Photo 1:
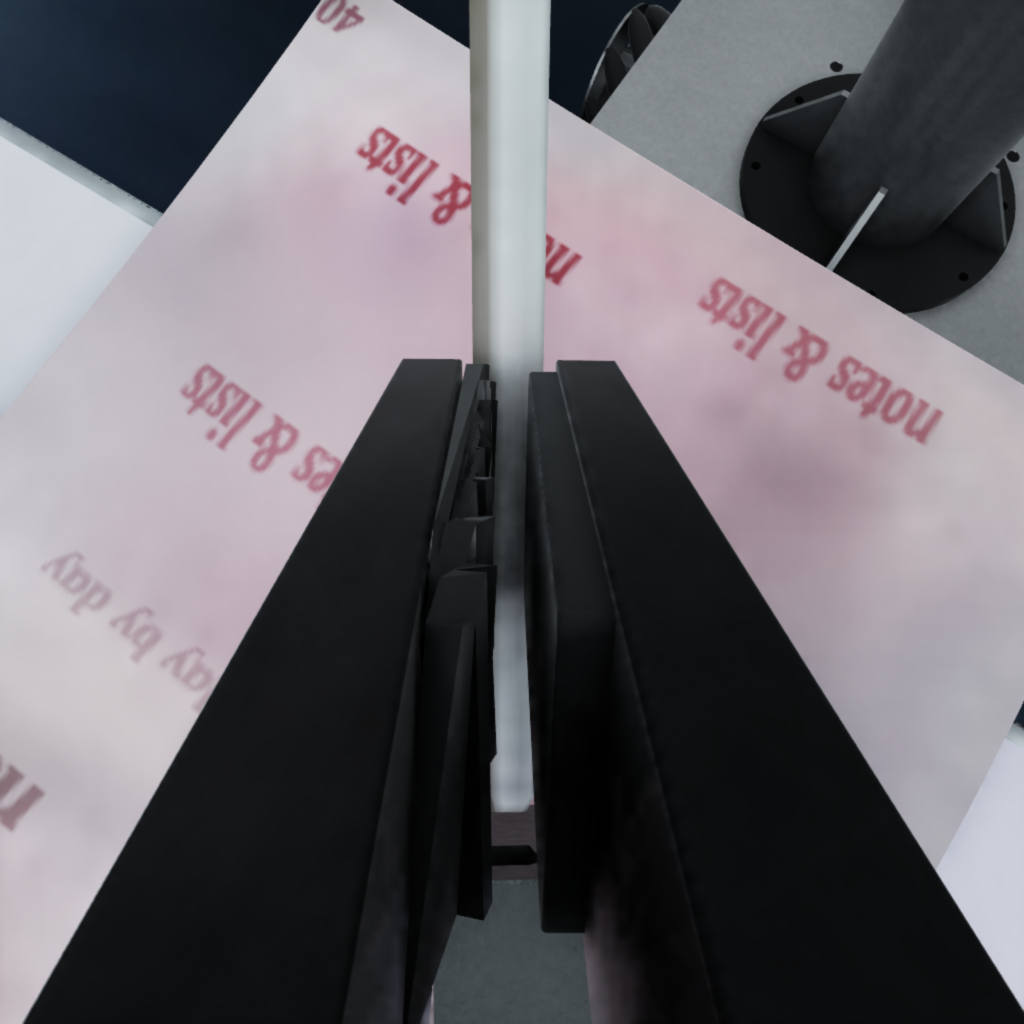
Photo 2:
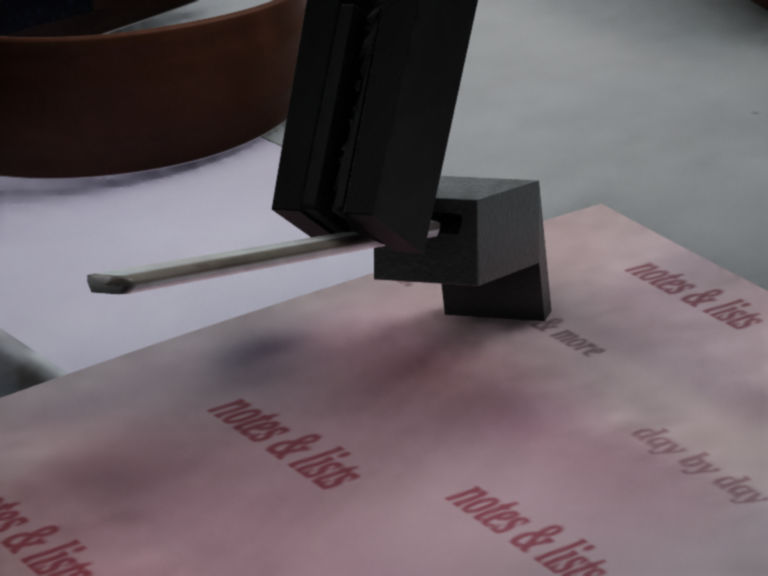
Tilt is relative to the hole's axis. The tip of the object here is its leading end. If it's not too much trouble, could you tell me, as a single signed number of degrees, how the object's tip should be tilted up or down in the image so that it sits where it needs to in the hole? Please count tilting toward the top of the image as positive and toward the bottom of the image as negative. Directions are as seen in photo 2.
+3°
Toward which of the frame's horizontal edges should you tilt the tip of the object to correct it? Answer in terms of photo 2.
Toward the top edge
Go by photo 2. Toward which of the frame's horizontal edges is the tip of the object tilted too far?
Toward the bottom edge
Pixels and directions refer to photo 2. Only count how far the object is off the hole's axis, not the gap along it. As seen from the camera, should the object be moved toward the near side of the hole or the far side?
near
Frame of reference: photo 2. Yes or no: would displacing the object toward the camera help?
Yes
